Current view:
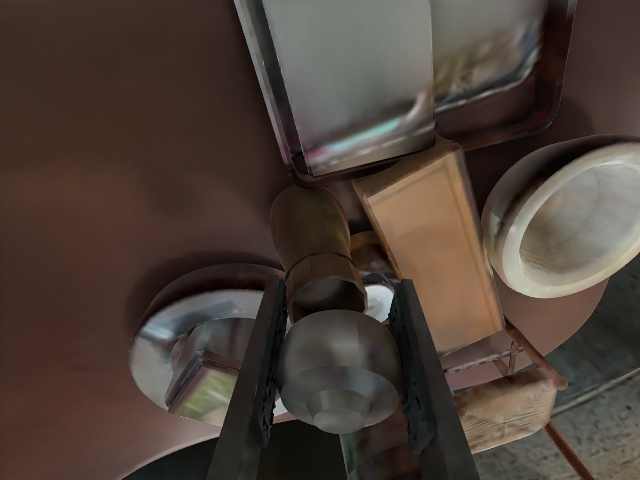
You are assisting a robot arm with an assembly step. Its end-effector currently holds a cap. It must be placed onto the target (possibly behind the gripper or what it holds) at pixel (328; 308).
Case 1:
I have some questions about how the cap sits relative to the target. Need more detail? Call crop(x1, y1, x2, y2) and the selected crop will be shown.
crop(220, 230, 470, 480)
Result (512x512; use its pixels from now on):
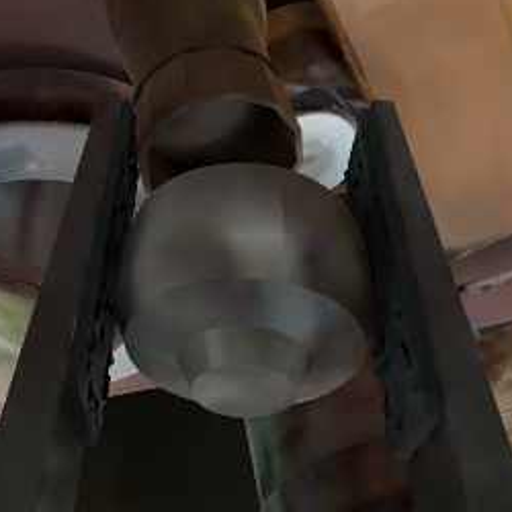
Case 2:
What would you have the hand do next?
Tilt the cap's back end 11° right, pivoting on its leading end. Move the cap 3 mm away from the camera. Then slide it straight on.
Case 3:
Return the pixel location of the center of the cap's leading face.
[243, 241]
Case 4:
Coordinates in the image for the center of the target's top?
[222, 161]
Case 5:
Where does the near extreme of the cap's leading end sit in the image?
[223, 162]
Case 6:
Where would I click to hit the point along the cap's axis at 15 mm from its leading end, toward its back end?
[243, 320]
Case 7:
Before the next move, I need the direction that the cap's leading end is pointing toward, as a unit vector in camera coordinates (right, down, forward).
[0.05, -0.55, 0.83]
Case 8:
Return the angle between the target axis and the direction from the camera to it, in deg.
44
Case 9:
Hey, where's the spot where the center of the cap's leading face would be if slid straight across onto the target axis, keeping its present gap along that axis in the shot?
[244, 251]
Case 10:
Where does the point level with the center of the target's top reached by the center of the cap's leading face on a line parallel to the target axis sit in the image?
[221, 151]
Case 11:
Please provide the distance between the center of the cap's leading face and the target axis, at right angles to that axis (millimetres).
3
